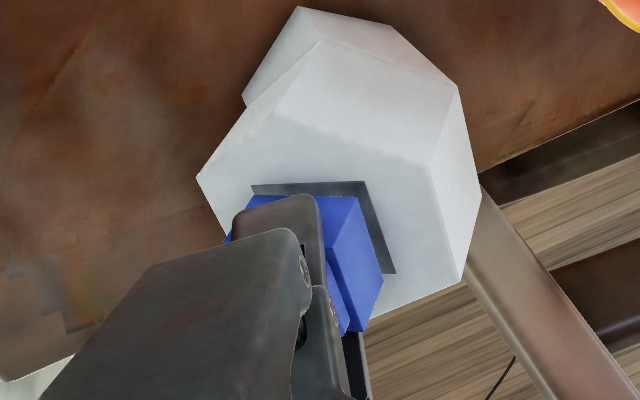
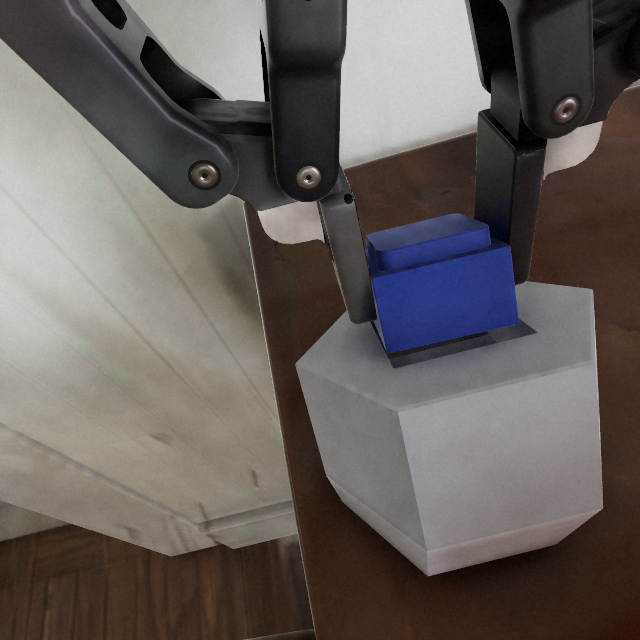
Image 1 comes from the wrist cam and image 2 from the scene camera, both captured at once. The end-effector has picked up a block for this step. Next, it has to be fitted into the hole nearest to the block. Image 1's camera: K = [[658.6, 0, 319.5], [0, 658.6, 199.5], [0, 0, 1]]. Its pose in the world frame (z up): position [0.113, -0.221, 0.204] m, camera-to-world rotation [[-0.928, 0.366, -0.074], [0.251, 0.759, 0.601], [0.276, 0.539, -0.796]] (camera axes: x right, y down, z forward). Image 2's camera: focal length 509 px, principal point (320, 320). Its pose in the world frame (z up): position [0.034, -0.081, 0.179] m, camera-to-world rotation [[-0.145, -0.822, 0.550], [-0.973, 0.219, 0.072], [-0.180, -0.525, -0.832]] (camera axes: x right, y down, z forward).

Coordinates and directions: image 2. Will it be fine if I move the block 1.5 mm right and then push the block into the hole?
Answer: Not yet. Roll the block 2° counterclockwise, as seen from its back end. Then make that move, and guide it straight in.

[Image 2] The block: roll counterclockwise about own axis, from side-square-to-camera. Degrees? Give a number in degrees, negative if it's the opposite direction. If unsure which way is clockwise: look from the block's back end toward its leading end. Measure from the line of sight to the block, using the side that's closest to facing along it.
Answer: 11
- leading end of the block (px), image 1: (319, 237)
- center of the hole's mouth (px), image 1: (324, 230)
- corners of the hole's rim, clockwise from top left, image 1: (249, 184), (364, 180), (396, 274), (291, 270)
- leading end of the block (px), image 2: (436, 318)
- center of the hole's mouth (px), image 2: (443, 325)
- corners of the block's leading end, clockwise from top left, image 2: (370, 313), (475, 288), (519, 323), (387, 354)
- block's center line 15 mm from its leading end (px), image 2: (426, 263)
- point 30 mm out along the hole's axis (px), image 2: (424, 212)
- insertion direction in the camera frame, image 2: [0.23, 0.91, 0.34]
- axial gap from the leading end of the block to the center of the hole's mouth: 1.9 mm
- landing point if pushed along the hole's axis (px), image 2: (437, 324)
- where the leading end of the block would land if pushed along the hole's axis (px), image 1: (321, 233)
